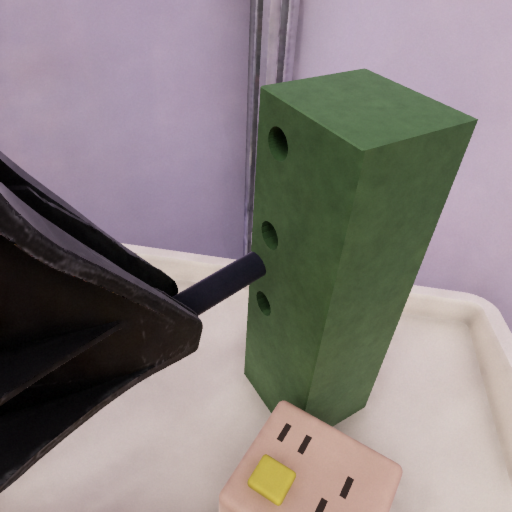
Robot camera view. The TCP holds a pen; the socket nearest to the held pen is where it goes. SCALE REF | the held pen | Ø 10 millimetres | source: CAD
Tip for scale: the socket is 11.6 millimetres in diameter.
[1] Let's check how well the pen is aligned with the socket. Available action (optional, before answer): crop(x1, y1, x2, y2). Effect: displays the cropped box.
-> crop(150, 160, 350, 360)
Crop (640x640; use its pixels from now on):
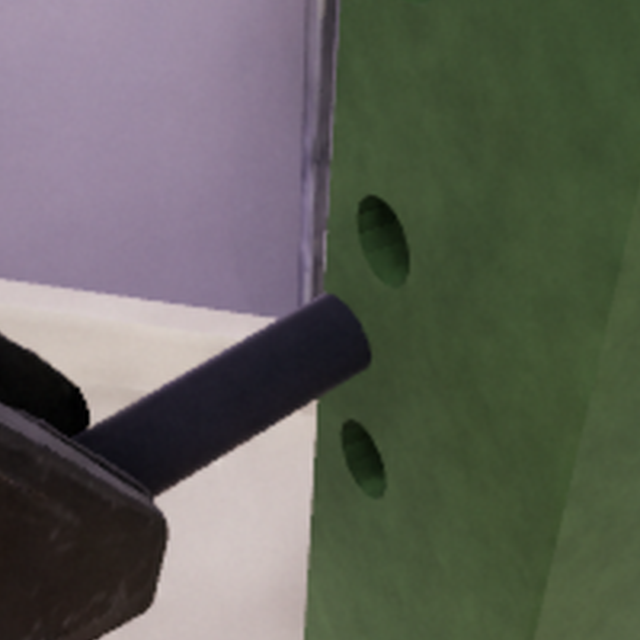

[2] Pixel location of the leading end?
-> (343, 331)

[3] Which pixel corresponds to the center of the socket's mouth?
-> (382, 241)

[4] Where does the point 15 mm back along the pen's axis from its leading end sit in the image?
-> (235, 396)

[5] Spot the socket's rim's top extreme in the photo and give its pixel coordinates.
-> (366, 195)

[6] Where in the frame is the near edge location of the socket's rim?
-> (404, 232)

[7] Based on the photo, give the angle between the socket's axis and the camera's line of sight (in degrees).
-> 62

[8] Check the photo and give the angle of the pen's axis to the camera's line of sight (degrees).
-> 66

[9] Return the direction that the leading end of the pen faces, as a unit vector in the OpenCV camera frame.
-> [0.79, -0.46, 0.41]

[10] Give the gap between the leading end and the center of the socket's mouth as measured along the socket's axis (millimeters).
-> 11

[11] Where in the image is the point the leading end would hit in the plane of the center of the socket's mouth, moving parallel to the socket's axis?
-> (421, 303)

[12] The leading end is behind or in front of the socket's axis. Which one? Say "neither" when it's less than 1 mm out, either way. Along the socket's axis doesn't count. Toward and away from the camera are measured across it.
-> in front

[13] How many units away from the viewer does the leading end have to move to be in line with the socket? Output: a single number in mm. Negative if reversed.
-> +4

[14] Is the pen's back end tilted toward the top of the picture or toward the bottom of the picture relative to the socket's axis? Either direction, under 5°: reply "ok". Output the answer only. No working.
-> down

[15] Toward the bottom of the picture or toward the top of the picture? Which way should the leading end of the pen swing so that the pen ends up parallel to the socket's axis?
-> down

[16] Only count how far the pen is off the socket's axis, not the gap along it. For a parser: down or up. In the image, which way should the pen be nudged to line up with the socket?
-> up

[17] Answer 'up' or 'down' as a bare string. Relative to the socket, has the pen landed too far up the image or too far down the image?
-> down
